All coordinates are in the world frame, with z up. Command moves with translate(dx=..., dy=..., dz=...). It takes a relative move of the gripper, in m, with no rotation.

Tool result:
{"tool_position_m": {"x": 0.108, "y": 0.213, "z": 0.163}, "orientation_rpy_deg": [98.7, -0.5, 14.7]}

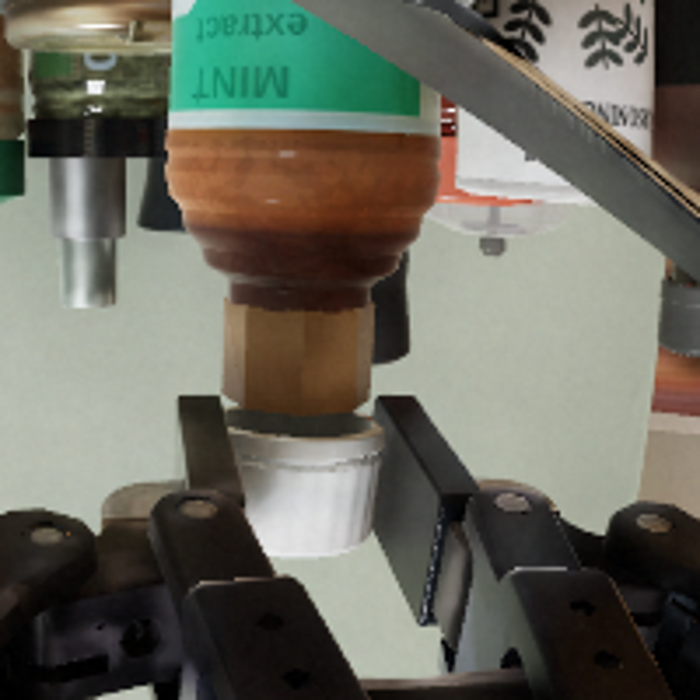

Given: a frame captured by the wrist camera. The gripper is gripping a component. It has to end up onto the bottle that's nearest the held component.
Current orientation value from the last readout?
[98.7, -0.5, 14.7]

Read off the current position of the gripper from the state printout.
{"x": 0.108, "y": 0.213, "z": 0.163}
